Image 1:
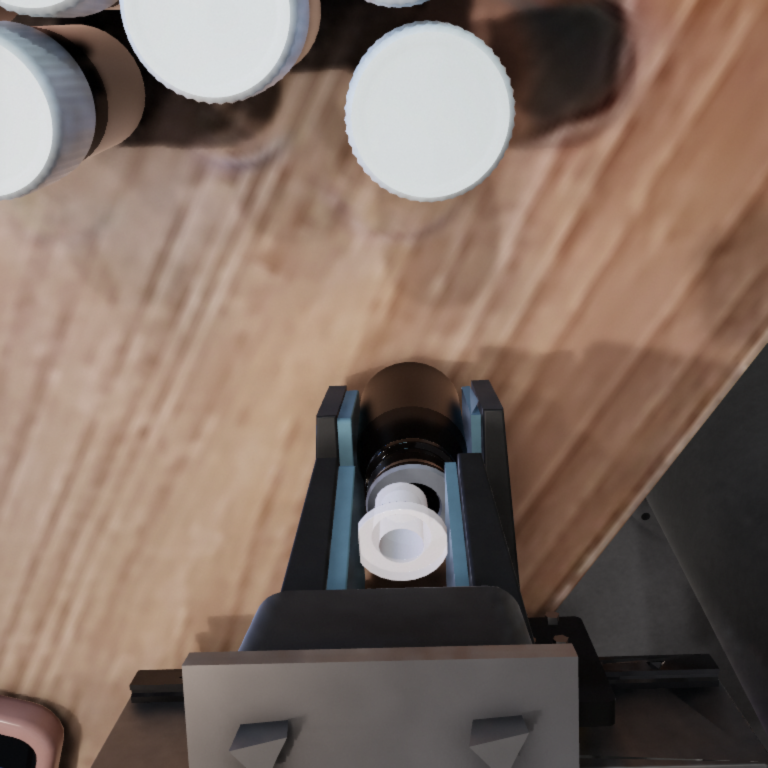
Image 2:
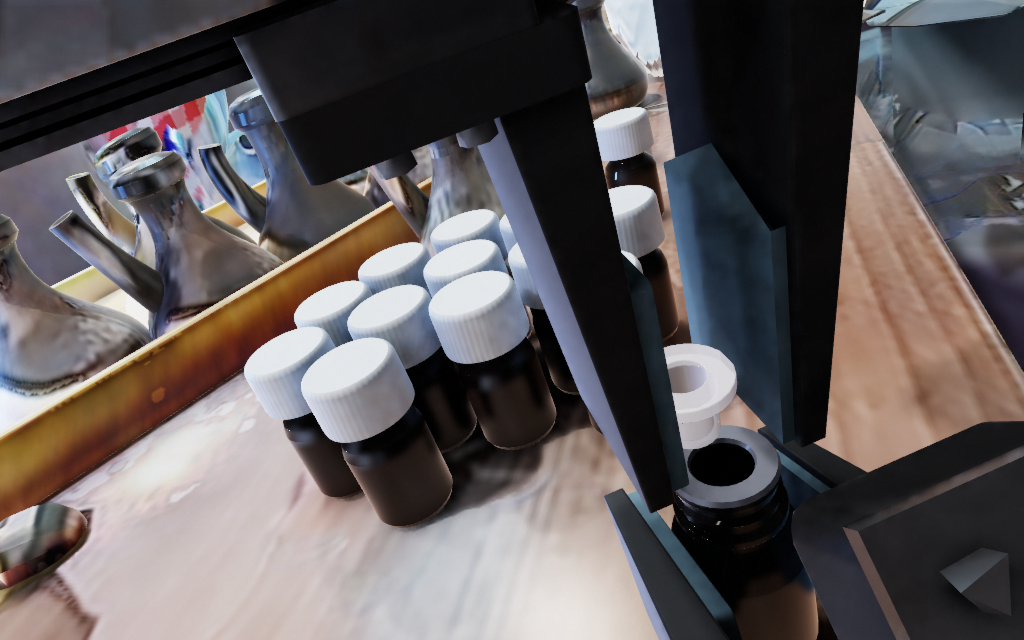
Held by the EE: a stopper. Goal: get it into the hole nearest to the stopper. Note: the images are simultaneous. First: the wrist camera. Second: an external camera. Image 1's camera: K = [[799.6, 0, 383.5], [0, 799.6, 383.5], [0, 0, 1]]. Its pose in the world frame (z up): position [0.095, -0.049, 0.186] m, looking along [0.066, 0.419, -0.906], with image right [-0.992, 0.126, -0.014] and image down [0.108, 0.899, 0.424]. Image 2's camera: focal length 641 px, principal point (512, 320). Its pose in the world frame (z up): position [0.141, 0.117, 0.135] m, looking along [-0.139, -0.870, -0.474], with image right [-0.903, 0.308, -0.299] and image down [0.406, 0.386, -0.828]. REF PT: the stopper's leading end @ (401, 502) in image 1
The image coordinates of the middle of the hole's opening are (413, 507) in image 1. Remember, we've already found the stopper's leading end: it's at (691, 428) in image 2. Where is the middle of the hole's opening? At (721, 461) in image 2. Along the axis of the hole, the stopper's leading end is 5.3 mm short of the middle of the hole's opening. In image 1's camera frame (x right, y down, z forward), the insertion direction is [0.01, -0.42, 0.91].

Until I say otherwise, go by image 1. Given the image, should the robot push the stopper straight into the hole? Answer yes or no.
No. Tilt the stopper's tail end 5.2° toward the viewer, pivoting on its leading end. Move the stopper 2.4 mm to the right and 4.7 mm away from the viewer. Then push it straight in.
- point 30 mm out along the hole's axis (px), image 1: (416, 608)
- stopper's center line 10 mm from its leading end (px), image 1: (401, 537)
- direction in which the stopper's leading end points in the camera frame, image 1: [0.01, -0.50, 0.86]
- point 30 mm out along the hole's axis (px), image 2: (692, 318)
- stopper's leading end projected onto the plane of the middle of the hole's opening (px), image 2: (696, 450)
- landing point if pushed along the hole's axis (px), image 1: (400, 487)
